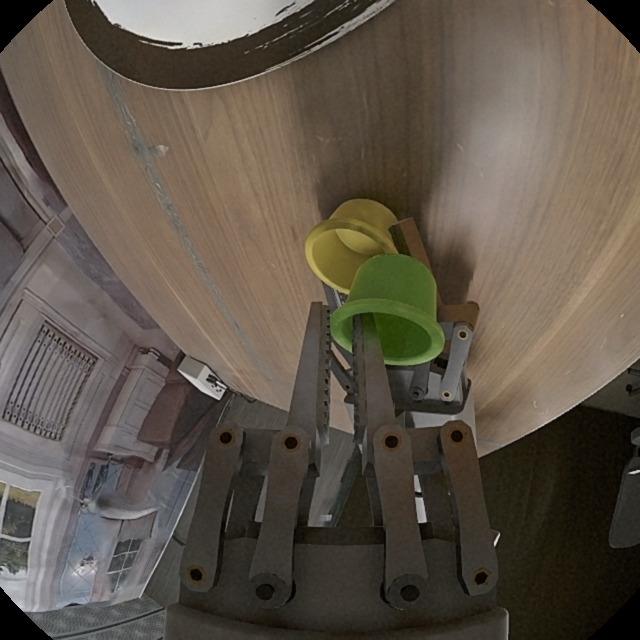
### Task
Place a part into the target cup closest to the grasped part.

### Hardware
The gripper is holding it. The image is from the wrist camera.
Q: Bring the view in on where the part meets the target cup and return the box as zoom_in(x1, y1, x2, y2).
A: zoom_in(270, 170, 550, 450)
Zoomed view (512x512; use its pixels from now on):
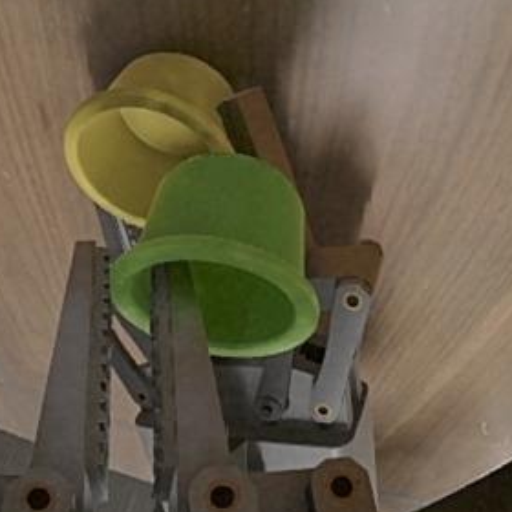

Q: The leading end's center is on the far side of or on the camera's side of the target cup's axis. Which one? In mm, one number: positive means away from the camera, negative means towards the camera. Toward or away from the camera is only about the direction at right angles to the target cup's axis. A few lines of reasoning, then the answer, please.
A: Leading end at (231, 200), target cup at (146, 170)
Gap along the axis ≈ 9.2 mm
Pushed straight in, it lands at (237, 177)
Its miss has a component of 26.3 px towards the camera
Scale that way ≈ 2.45 px/mm
Offset = 26.3 / 2.45 = 10.7 mm
Answer: -10.7

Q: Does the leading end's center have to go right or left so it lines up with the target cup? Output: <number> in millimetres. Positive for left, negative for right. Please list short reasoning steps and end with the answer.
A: Leading end at (231, 200), target cup at (146, 170)
Gap along the axis ≈ 9.2 mm
Pushed straight in, it lands at (237, 177)
Its miss has a component of 88.2 px right
Scale that way ≈ 3.48 px/mm
Offset = 88.2 / 3.48 = 25.3 mm
Answer: 25.3

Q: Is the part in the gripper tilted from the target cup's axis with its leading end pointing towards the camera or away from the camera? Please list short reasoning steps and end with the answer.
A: Leading end at (231, 200)
30 mm back along its center line: (213, 296)
If it were straight, that would be at (204, 289)
The difference has a component of 3.3 px away from the camera
At about 2.39 px/mm, that's 3.3 / 2.39 = 1.4 mm
Its tail end leans asin(1.4 / 30) = 3° that way, so its leading end points towards the camera
Answer: towards

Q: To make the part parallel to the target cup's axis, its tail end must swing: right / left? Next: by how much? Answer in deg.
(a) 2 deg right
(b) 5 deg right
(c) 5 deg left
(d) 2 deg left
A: c

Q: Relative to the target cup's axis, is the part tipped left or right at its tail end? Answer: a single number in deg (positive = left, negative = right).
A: -5

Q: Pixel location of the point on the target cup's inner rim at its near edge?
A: (161, 113)

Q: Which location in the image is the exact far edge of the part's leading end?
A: (212, 236)

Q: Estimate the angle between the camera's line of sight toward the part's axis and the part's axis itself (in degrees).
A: 50

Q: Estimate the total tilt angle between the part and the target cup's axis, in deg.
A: 6
